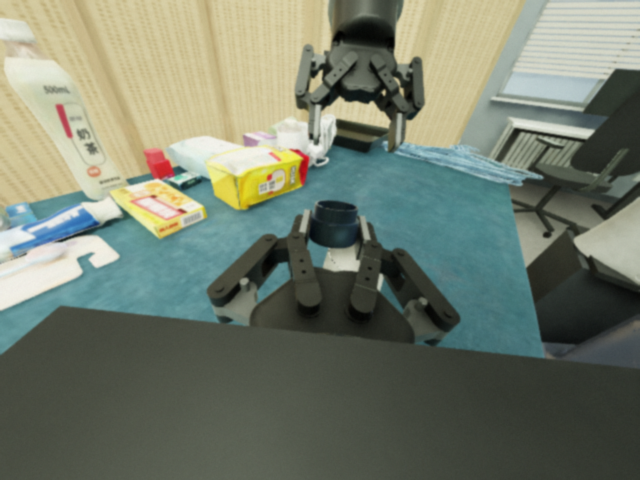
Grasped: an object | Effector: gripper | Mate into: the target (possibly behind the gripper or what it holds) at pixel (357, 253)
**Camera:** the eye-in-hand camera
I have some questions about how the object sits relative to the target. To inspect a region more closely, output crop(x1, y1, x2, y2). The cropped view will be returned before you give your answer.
crop(240, 170, 440, 370)
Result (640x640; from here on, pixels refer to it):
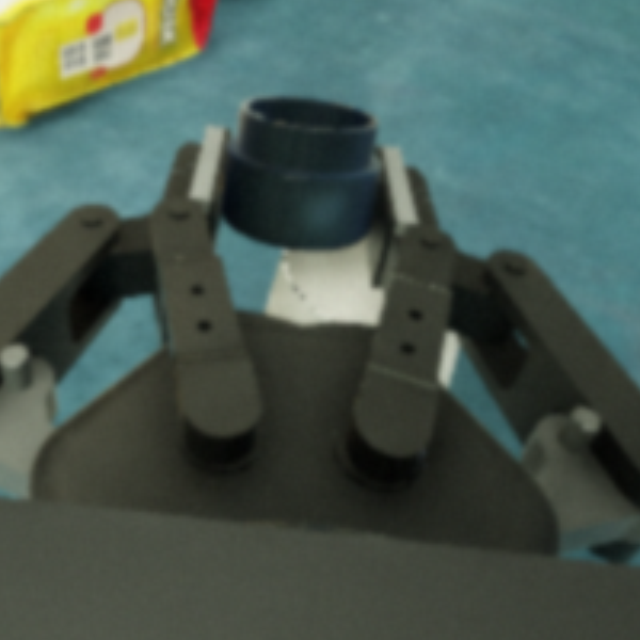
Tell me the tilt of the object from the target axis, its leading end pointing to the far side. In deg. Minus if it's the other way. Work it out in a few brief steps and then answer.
If it were straight, the object would be seen about 51° from end-on
It's seen about 68° from end-on
Its upper end leans 68 - 51 = 17° to the far side, so its leading end points to the near side
Final answer: -17
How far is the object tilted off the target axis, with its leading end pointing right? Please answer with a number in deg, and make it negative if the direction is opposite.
+2
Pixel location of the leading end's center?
(294, 221)
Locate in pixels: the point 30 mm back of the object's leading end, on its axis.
(308, 115)
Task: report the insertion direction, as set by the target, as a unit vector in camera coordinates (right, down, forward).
[-0.09, 0.77, 0.64]
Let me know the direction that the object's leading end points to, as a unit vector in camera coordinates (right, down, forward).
[-0.11, 0.92, 0.39]
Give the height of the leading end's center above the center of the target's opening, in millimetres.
8.8 mm
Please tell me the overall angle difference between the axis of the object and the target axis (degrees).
17°
